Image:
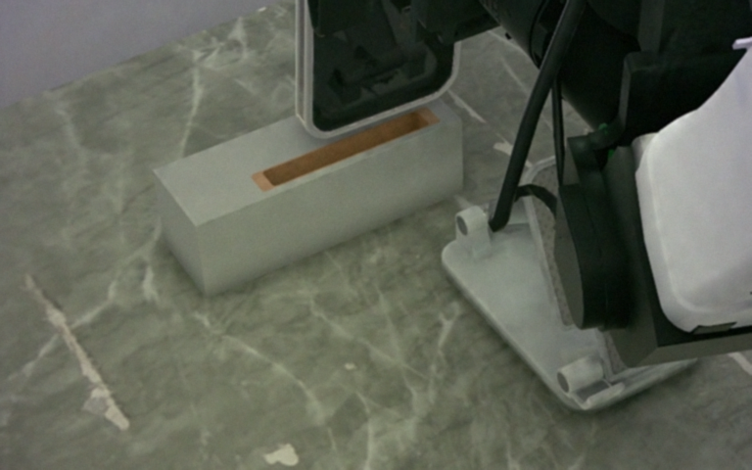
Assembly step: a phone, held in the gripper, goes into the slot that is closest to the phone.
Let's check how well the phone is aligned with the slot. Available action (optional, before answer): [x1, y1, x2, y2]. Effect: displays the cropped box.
[80, 0, 500, 420]
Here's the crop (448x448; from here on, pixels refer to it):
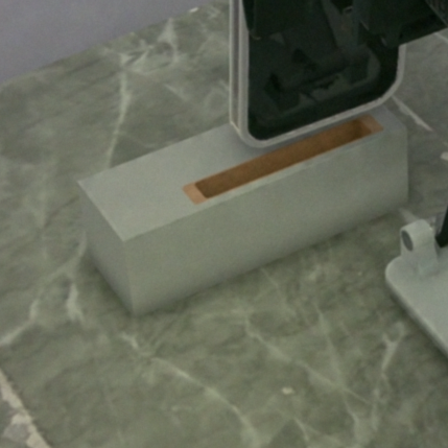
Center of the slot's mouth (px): (284,158)
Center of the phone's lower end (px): (316,120)
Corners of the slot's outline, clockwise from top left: (193,183), (358,118), (372,133), (206,199)
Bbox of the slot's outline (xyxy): [193, 118, 372, 199]
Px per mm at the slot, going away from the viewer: 1.6
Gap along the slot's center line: 7.9 mm
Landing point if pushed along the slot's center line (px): (317,135)
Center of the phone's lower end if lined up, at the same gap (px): (283,142)

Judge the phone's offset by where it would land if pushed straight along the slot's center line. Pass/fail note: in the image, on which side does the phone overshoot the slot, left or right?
Right

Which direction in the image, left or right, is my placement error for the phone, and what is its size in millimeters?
Right, 14.0 mm

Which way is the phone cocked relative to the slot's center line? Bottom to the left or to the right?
Left

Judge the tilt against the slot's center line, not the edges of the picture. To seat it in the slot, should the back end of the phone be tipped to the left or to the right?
left

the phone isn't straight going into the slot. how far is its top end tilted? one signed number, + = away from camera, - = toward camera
-4°

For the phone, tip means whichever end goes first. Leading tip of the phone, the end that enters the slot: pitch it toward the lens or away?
Toward the lens

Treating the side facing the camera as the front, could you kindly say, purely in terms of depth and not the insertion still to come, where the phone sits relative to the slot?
Behind it

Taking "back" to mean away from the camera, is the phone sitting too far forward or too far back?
too far back
